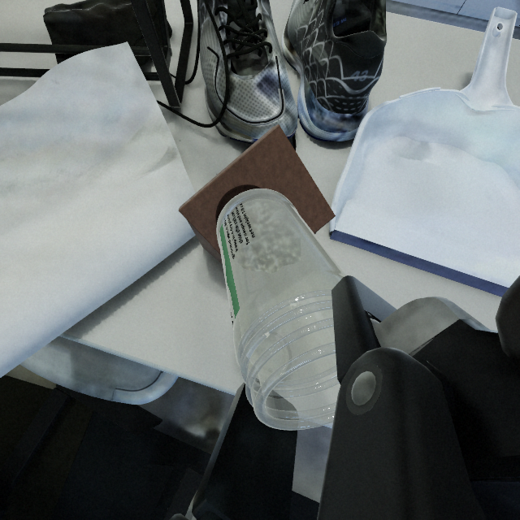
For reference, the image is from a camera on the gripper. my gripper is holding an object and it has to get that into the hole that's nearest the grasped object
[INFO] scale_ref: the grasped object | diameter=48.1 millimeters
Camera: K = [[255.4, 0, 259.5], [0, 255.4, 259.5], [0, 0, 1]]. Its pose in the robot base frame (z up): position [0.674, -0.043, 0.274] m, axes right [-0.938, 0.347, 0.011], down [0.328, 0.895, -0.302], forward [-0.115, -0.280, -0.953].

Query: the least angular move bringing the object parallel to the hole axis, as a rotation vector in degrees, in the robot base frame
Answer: [13, -3, 3]

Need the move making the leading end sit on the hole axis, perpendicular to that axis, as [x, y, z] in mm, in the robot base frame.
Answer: [-2.7, 4.6, -4.0]

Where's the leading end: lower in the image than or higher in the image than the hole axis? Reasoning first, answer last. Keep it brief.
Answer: Leading end at (257,227), hole at (247,217)
Gap along the axis ≈ 53.6 mm
Pushed straight in, it lands at (241,211)
Its miss has a component of 6.5 px toward the top of the picture
Scale that way ≈ 1.27 px/mm
Offset = 6.5 / 1.27 = 5.1 mm
=> Higher

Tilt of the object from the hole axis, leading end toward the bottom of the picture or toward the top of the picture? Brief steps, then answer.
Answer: Leading end at (257,227)
50 mm back along its center line: (280,280)
If it were straight, that would be at (284,256)
The difference has a component of 25.8 px toward the bottom of the picture
At about 2.17 px/mm, that's 25.8 / 2.17 = 11.9 mm
Its back end leans asin(11.9 / 50) = 14° that way, so its leading end points toward the top of the picture
=> Up

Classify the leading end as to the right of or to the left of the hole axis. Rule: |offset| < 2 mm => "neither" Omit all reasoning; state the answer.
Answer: Left
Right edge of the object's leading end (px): (295,225)
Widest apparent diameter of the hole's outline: 63 px
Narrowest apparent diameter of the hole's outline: 61 px
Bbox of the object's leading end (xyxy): [216, 187, 296, 260]
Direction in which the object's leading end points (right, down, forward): [-0.21, -0.57, 0.80]
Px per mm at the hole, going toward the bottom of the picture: 1.3
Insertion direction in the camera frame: [-0.23, -0.35, 0.91]
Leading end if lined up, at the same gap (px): (264,235)
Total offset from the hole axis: 6.7 mm
